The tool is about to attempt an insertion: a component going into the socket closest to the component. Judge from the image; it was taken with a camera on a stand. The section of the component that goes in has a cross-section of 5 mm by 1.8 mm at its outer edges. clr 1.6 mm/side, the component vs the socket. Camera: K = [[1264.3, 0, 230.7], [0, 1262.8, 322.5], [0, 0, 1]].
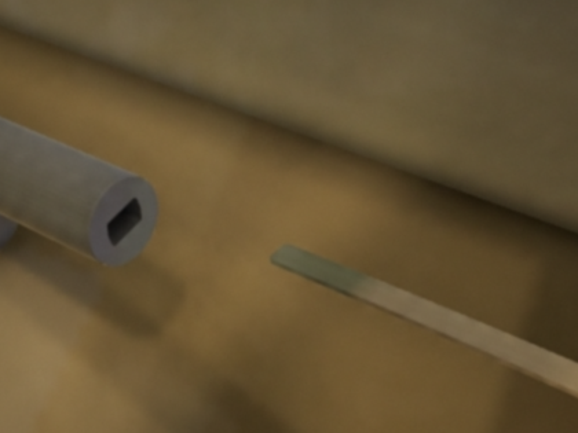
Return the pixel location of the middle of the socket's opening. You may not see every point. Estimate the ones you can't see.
[124, 221]
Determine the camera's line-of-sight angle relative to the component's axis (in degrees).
48 degrees
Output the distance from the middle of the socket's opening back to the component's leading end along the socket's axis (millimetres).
26.3 mm
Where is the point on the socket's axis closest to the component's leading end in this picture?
[237, 273]
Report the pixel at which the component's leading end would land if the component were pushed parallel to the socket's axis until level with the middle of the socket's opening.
[165, 203]
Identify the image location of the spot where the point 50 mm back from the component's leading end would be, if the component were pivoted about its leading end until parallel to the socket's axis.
[544, 368]
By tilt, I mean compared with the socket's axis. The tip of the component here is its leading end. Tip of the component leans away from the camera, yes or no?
Yes
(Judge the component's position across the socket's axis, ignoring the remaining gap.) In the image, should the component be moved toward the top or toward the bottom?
Bottom
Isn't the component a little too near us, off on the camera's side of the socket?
No
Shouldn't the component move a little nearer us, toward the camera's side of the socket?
Yes
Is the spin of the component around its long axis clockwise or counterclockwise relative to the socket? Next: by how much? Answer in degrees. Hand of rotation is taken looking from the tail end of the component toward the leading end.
clockwise, 5 degrees
